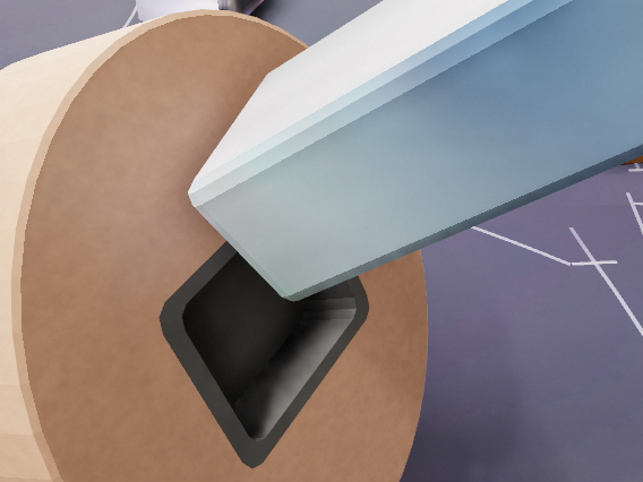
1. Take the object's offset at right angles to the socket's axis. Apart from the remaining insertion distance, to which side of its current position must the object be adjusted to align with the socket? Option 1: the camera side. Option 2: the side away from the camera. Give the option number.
2
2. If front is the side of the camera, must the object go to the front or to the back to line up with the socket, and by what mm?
To the back, 11.6 mm.
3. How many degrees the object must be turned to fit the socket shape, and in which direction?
8.5° clockwise
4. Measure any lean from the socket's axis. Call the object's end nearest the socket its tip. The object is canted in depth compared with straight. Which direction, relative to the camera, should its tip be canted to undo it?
Toward the camera
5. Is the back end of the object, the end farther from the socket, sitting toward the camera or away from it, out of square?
Toward the camera
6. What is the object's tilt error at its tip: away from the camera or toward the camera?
The tip is off by 2.3° away from the camera.
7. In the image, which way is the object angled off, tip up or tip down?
Tip down
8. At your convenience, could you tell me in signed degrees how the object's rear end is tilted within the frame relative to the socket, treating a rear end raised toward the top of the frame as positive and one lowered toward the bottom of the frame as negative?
+14.5°
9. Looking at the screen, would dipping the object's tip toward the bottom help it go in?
No
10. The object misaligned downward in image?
No
